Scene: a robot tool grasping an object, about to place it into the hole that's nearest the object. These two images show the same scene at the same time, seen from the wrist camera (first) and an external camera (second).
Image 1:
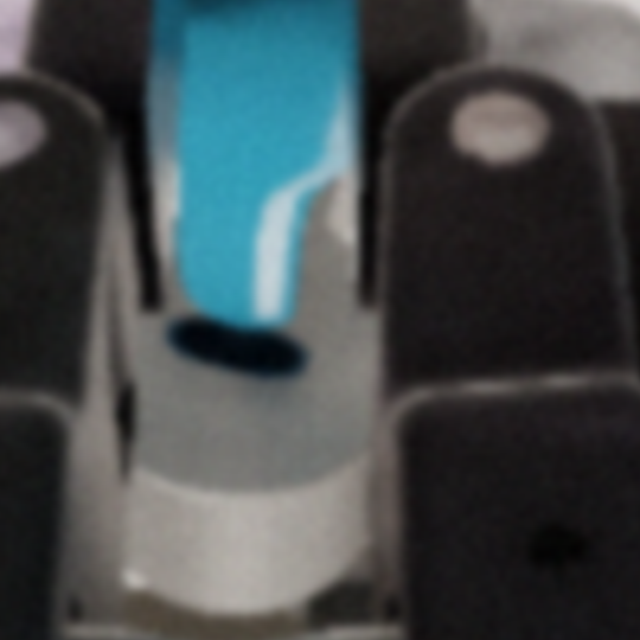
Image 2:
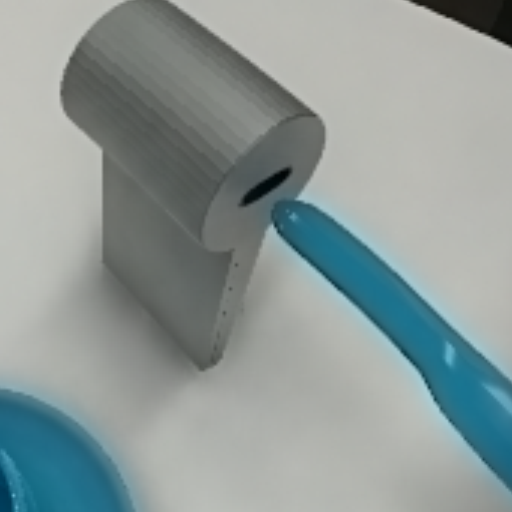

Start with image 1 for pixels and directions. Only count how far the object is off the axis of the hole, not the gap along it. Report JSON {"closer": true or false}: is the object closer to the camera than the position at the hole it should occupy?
{"closer": false}

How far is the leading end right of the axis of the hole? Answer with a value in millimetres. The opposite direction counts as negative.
0.3

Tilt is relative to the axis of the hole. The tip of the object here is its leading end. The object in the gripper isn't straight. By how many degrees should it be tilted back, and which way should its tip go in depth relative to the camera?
7°, tip toward the camera

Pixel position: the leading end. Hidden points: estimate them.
(238, 318)

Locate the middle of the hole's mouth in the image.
(236, 346)

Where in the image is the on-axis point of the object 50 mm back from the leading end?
(245, 154)

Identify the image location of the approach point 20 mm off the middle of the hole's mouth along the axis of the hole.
(235, 270)

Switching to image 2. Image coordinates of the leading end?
(278, 203)

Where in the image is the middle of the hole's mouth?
(266, 186)

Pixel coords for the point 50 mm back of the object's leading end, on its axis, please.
(459, 371)

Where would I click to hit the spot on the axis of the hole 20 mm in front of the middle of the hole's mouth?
(336, 252)

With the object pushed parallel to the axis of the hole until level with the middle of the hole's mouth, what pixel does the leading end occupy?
(265, 192)

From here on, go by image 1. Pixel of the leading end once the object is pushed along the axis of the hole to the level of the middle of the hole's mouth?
(239, 331)
